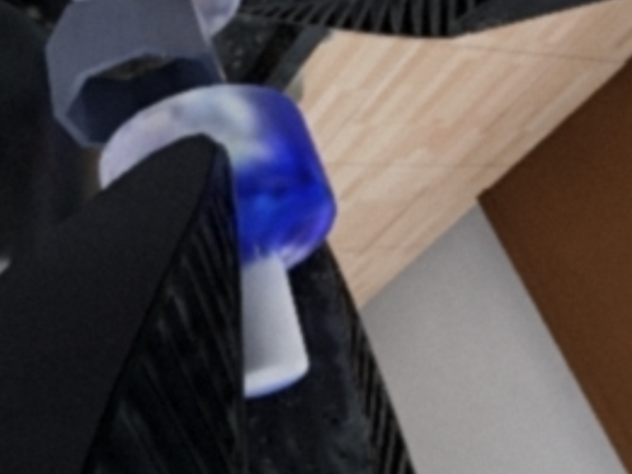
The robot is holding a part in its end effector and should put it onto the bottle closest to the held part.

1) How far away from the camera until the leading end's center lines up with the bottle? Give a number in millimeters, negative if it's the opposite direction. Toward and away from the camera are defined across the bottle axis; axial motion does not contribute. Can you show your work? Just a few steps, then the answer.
Leading end at (202, 147), bottle at (143, 101)
Gap along the axis ≈ 5.3 mm
Pushed straight on, it lands at (193, 116)
Its miss has a component of 27.3 px farther from the camera
Scale that way ≈ 3.87 px/mm
Offset = 27.3 / 3.87 = 7.1 mm
=> -7.1
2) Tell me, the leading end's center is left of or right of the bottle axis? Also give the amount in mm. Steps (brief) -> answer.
Leading end at (202, 147), bottle at (143, 101)
Gap along the axis ≈ 5.3 mm
Pushed straight on, it lands at (193, 116)
Its miss has a component of 45.2 px right
Scale that way ≈ 6.97 px/mm
Offset = 45.2 / 6.97 = 6.5 mm
=> Right, 6.5 mm
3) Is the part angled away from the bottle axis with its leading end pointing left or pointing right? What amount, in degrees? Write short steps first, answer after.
Leading end at (202, 147)
30 mm back along its center line: (265, 372)
If it were straight, that would be at (267, 372)
The difference has a component of 2.1 px left
At about 8.74 px/mm, that's 2.1 / 8.74 = 0.2 mm
Its tail end leans asin(0.2 / 30) = 0° that way
=> 0 deg
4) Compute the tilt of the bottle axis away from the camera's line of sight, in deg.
56 deg
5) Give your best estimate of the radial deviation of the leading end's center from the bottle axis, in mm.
9.6 mm
